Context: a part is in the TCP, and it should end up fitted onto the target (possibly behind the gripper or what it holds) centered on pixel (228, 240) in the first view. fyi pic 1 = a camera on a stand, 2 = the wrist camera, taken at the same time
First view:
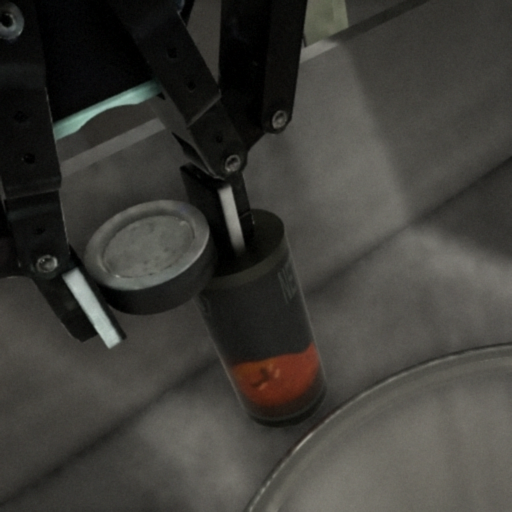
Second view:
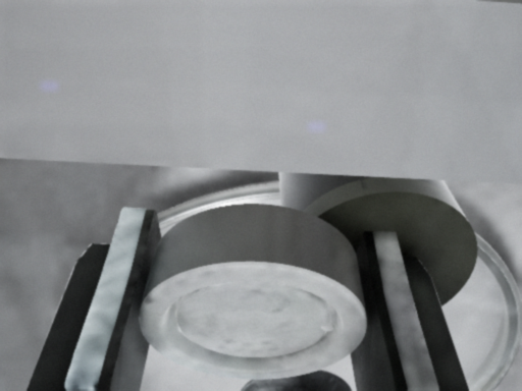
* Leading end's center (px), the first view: [158, 267]
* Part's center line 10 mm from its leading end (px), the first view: [149, 246]
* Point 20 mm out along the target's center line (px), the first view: [212, 192]
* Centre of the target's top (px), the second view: [379, 269]
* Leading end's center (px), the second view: [255, 273]
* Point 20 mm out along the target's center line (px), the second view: [405, 351]
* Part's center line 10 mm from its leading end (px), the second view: [254, 318]
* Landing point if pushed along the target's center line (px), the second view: [255, 259]
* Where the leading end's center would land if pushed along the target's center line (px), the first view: [162, 276]
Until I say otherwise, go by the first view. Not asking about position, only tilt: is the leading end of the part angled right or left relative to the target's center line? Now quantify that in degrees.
2° left
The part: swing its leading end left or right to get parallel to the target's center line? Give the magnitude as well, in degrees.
2° right
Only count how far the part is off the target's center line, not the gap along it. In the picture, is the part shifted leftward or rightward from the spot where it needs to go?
It's shifted leftward.
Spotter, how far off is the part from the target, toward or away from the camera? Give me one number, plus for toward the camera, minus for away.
+5.9 mm
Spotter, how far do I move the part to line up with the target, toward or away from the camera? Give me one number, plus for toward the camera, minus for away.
-5.9 mm
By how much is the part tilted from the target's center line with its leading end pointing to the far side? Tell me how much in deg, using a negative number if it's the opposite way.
9
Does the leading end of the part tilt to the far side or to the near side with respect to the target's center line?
Far side
